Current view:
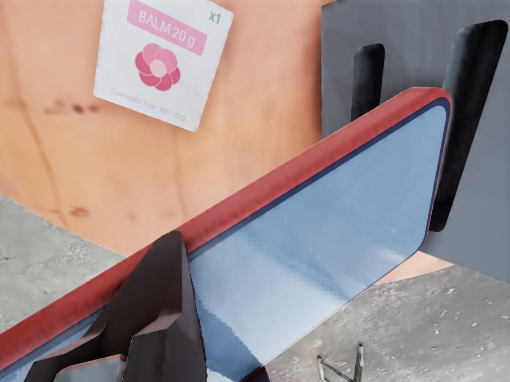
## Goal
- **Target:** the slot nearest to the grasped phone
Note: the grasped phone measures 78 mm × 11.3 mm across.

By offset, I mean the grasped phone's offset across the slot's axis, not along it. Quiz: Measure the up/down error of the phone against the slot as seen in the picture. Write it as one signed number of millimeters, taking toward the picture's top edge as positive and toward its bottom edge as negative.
-10 mm
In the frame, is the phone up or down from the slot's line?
It's down from the line in the frame.
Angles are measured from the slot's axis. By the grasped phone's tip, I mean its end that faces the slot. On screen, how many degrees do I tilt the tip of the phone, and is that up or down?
13°, down
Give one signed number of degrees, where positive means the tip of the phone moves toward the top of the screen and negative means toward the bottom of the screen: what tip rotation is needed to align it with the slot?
-13
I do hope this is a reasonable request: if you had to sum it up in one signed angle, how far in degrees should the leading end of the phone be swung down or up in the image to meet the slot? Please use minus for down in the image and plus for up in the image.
-13°
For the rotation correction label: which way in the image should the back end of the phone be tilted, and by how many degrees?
Right, 7°
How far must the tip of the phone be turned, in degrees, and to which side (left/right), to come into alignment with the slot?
7 degrees, left
